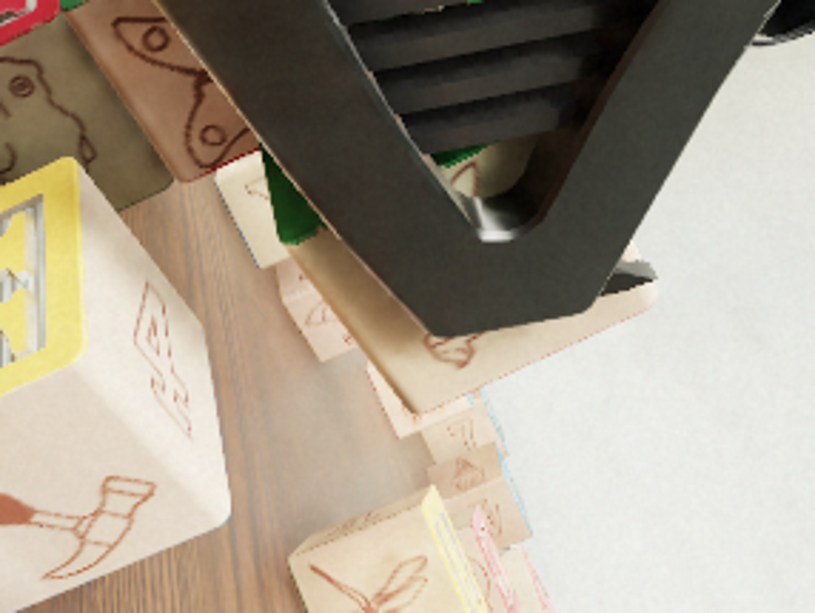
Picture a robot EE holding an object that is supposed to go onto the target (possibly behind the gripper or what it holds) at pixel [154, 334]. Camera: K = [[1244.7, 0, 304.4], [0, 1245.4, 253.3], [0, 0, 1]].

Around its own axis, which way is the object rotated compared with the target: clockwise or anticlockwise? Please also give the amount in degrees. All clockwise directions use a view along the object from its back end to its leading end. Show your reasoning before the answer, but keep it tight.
Across its leading end, its midline runs from (259,157) to (384,329)
Matched to the target, that would run from (260,160) to (383,326)
So it's rolled about 2° clockwise
Answer: Clockwise, 2 deg

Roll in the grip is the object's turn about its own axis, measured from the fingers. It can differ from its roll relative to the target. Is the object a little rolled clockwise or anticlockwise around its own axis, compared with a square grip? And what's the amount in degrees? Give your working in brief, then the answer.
Across its leading end, its midline runs from (259,157) to (384,329)
Square in the fingers, that would run from (260,158) to (384,328)
So it's rolled about 1° clockwise
Answer: Clockwise, 1 deg

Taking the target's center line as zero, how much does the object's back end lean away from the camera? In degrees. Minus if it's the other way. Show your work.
If it were straight, the object would be seen about 82° from end-on
It's seen about 79° from end-on
Its back end leans 82 - 79 = 3° nearer to the camera, so its leading end points further from the camera
Answer: -3

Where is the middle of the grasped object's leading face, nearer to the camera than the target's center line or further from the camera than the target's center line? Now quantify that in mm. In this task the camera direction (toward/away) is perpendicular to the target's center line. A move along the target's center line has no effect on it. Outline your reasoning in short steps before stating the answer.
Leading end at (326,249), target at (154,334)
Gap along the axis ≈ 18.7 mm
Pushed straight on, it lands at (176,316)
Its miss has a component of 26.9 px further from the camera
Scale that way ≈ 2.58 px/mm
Offset = 26.9 / 2.58 = 10.4 mm
Answer: Further, 10.4 mm
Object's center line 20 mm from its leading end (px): (490,166)
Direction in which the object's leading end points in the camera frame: [-0.87, 0.44, 0.21]
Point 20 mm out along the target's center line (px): (327,256)
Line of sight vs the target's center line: 73 deg
